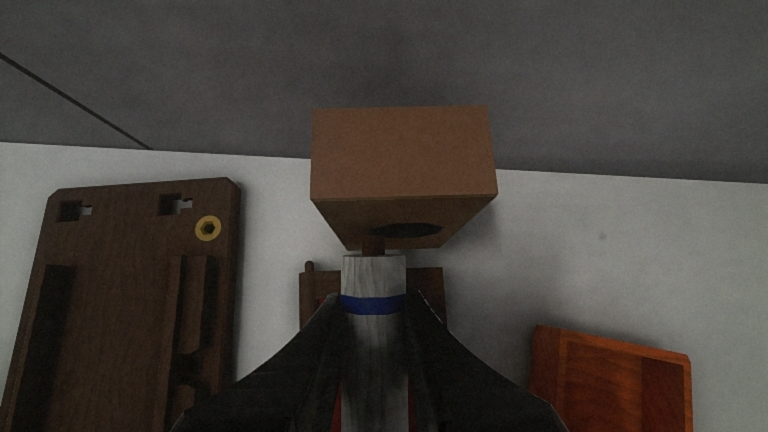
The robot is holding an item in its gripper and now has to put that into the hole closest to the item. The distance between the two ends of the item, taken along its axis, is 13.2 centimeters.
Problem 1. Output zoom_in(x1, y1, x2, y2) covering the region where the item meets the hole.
zoom_in(220, 132, 520, 432)
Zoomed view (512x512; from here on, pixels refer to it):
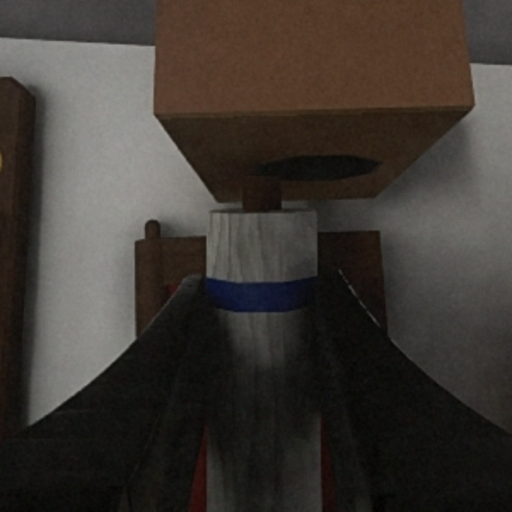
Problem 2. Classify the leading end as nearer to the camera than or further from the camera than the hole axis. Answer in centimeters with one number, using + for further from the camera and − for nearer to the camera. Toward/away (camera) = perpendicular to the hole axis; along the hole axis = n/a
-0.3
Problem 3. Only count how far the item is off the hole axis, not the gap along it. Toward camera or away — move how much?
3 mm away from the camera.
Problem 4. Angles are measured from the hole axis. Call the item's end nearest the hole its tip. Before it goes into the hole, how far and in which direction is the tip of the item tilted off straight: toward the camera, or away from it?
10.4° toward the camera
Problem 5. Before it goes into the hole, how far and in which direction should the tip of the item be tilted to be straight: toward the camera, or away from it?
10.4° away from the camera
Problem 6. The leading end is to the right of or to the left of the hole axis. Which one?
Left
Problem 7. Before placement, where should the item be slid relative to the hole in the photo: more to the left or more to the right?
It should be slid more to the right.
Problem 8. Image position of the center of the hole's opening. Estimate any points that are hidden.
[318, 169]
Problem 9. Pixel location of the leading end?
[261, 174]
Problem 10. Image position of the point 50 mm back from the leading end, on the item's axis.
[263, 401]
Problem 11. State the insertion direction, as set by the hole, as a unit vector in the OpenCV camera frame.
[-0.03, -0.97, 0.26]
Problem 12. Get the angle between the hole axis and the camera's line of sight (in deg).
78.0 degrees
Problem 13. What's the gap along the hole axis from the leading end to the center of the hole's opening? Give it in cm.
0.1 cm
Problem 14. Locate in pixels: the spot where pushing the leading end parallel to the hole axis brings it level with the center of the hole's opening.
[261, 168]
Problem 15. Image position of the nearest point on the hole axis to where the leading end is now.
[318, 175]
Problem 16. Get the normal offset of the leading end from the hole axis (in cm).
1.4 cm
